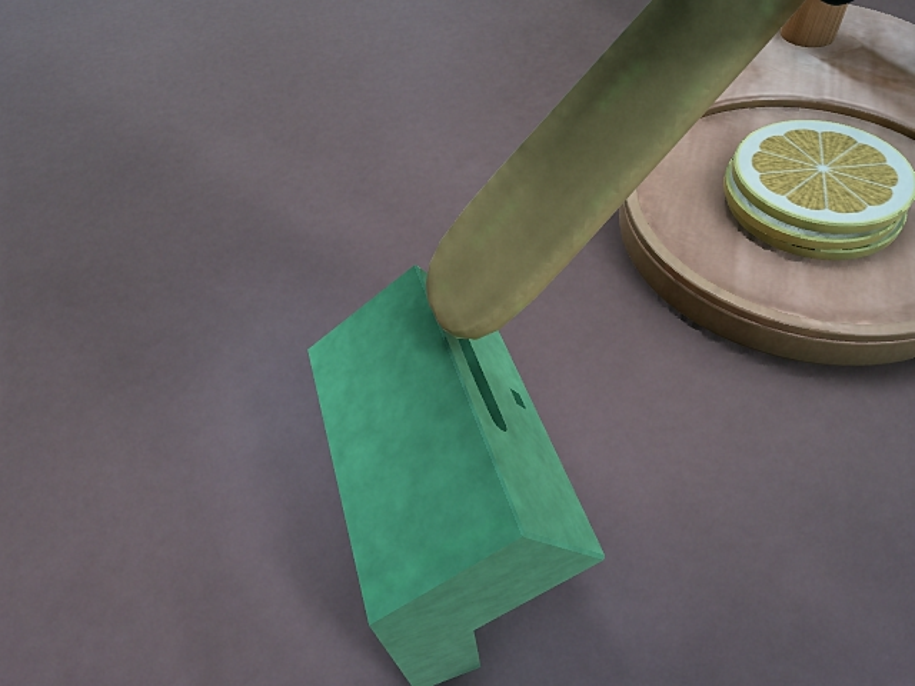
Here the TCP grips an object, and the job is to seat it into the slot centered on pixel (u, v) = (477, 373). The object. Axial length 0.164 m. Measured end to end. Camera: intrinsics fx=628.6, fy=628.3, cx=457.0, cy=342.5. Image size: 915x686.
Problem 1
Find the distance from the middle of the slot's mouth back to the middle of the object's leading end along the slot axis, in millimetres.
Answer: 2.2 mm

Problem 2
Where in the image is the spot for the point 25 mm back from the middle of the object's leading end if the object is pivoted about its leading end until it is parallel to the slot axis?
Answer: (552, 228)

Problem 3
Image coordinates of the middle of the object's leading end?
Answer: (436, 316)

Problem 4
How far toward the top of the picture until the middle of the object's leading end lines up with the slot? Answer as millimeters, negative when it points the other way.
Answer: -12.9

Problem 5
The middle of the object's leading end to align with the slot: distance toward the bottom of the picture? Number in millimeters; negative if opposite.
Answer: 12.9

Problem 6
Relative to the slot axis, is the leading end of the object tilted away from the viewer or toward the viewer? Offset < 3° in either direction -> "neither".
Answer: Away

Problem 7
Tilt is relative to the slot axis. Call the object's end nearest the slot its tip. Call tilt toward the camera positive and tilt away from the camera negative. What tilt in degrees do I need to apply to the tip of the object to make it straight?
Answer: +6°

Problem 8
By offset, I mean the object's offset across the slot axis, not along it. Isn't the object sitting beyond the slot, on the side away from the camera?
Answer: No

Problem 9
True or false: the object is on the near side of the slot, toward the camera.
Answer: True

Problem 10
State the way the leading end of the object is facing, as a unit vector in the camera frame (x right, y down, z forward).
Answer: [-0.63, 0.67, 0.39]

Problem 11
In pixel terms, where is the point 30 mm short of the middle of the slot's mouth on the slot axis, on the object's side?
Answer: (613, 279)
